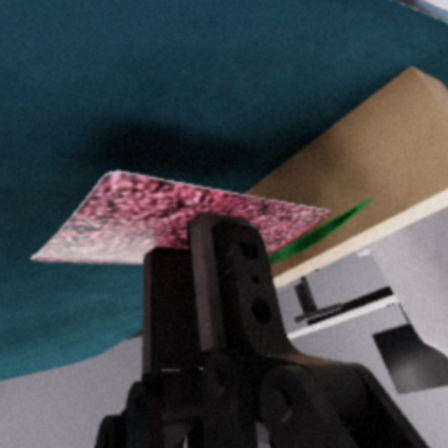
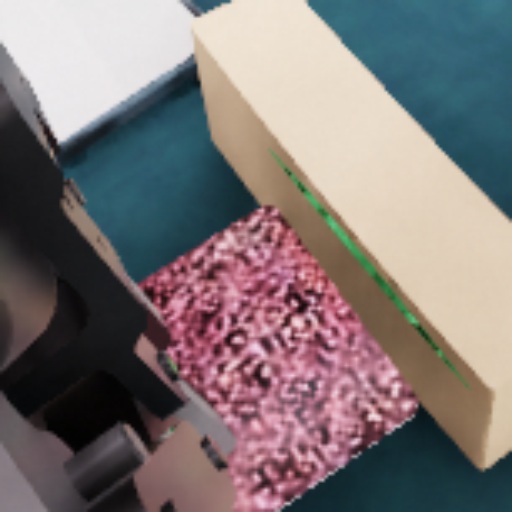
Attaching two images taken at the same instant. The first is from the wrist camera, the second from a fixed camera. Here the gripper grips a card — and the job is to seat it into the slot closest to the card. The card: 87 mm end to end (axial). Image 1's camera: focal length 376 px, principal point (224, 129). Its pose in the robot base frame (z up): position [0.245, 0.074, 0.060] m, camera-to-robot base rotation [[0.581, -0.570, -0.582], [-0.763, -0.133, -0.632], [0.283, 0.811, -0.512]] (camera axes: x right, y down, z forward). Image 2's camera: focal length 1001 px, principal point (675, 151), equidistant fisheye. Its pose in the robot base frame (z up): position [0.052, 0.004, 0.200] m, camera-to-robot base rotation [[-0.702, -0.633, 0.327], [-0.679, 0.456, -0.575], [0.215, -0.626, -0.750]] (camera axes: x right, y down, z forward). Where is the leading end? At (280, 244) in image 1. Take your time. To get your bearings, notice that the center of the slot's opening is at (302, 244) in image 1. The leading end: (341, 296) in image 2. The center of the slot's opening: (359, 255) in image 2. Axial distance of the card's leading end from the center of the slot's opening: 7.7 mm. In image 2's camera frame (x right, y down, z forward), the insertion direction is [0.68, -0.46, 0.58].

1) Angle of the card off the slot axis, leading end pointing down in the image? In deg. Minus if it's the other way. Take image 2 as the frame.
-1
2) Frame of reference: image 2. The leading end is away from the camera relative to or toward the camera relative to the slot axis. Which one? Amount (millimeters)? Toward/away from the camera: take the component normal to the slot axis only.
0.0 mm
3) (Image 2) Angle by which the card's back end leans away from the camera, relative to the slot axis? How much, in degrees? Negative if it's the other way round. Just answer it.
6
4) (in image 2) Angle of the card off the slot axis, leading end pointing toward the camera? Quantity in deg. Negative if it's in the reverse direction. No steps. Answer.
6
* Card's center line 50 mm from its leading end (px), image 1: (178, 235)
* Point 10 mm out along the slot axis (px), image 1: (286, 245)
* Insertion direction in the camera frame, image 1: [0.76, 0.13, 0.63]
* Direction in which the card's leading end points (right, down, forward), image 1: [0.76, 0.24, 0.60]
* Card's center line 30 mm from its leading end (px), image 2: (216, 379)
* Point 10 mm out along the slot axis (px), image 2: (318, 280)
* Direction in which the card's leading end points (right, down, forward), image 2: [0.73, -0.49, 0.48]
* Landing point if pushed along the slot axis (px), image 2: (372, 277)
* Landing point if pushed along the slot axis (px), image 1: (292, 242)
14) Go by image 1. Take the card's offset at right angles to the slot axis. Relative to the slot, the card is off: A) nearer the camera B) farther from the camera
B
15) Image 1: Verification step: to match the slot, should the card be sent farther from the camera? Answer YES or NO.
NO
